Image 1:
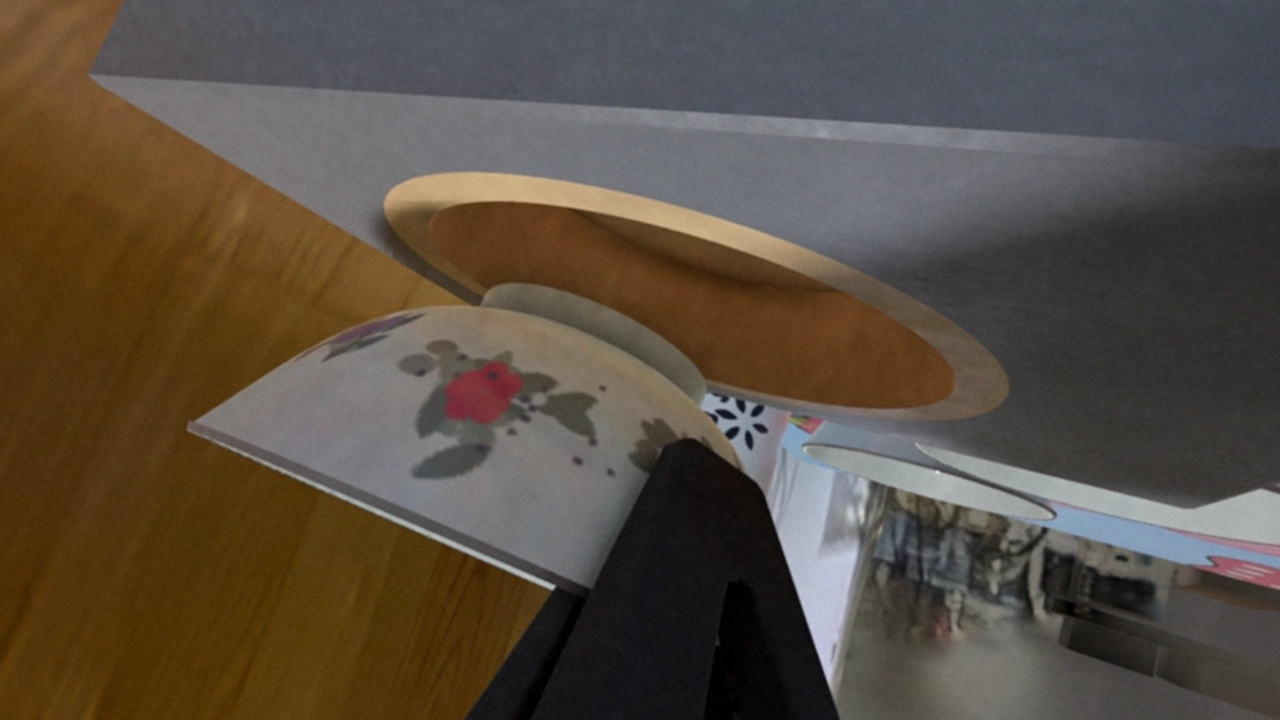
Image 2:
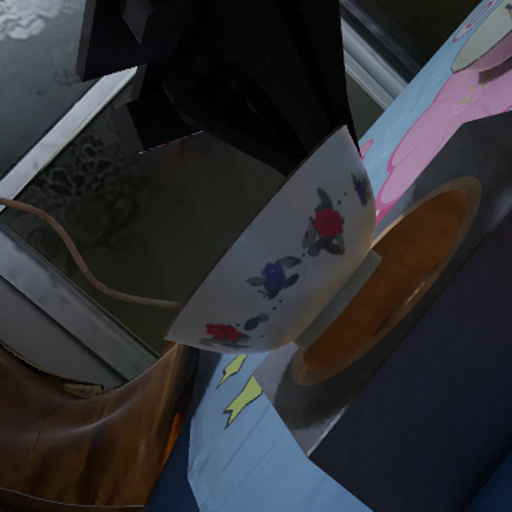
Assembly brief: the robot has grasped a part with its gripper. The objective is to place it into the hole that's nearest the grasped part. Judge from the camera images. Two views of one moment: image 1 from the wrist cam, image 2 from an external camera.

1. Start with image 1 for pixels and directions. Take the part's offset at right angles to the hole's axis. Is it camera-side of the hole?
No.

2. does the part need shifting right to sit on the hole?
yes

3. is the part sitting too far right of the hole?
no

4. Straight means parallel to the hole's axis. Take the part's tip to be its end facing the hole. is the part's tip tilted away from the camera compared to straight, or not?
yes

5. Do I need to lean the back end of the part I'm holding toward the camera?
No.

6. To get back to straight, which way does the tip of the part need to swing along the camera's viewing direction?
Toward the camera

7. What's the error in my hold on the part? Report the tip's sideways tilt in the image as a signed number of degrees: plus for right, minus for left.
5°

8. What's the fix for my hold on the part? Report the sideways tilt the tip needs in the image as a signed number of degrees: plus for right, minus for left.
-5°
